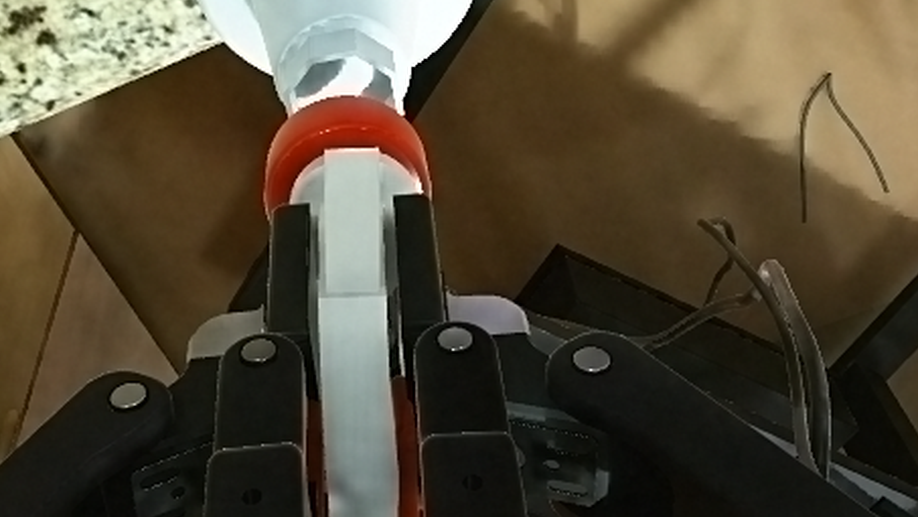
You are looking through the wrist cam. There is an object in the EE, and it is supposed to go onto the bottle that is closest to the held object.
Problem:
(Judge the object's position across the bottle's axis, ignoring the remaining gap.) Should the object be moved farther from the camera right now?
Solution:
No
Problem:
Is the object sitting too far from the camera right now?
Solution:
Yes
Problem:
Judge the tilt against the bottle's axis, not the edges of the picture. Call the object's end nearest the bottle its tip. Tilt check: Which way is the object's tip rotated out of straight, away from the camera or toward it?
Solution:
The tip is rotated 8° away from the camera.
